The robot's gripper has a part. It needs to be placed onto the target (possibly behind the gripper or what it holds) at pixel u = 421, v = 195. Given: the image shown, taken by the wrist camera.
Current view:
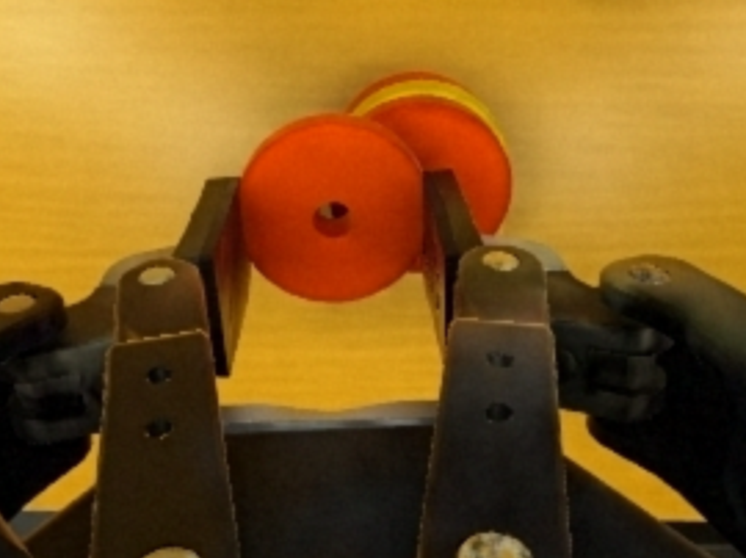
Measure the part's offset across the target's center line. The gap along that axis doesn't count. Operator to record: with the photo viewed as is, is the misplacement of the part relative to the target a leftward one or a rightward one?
Leftward
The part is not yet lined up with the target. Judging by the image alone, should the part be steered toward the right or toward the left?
Toward the right
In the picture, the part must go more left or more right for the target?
More right
